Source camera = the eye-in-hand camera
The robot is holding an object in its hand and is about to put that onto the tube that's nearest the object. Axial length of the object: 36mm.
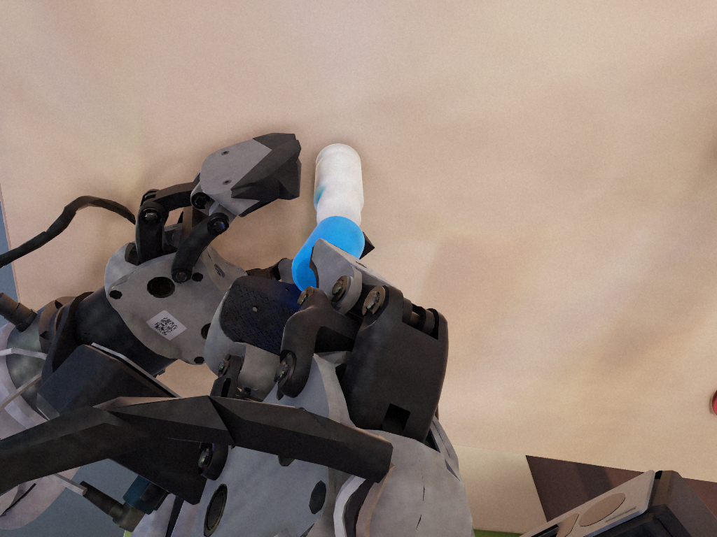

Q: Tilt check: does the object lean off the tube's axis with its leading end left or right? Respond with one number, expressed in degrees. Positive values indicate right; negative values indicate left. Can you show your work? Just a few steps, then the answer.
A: Leading end at x=339, y=239
10 mm back along its center line: x=333, y=249
If it were straight, that would be at x=339, y=252
The difference has a component of 5.5 px left
At about 2.21 px/mm, that's 5.5 / 2.21 = 2.5 mm
Its tail end leans asin(2.5 / 10) = 14° that way, so its leading end points right
=> +14

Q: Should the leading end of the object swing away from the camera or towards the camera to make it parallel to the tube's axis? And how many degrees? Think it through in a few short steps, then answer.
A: Leading end at x=339, y=239
10 mm back along its center line: x=333, y=249
If it were straight, that would be at x=339, y=252
The difference has a component of 3.2 px towards the camera
At about 1.75 px/mm, that's 3.2 / 1.75 = 1.8 mm
Its tail end leans asin(1.8 / 10) = 10° that way, so its leading end points away from the camera
=> Towards, 10 degrees

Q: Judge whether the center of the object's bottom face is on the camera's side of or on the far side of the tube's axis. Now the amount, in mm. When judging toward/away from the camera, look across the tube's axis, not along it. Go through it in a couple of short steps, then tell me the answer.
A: Leading end at x=339, y=239, tube at x=338, y=220
Gap along the axis ≈ 13.5 mm
Pushed straight on, it lands at x=339, y=223
Its miss has a component of 2.9 px away from the camera
Scale that way ≈ 1.7 px/mm
Offset = 2.9 / 1.7 = 1.7 mm
=> Far side, 1.7 mm
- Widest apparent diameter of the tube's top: 45 px
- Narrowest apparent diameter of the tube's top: 37 px
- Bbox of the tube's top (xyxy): [316, 201, 361, 238]
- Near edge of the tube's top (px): x=338, y=201
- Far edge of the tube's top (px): x=339, y=239
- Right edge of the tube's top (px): x=361, y=220
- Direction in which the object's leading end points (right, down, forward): [0.21, -0.47, 0.86]
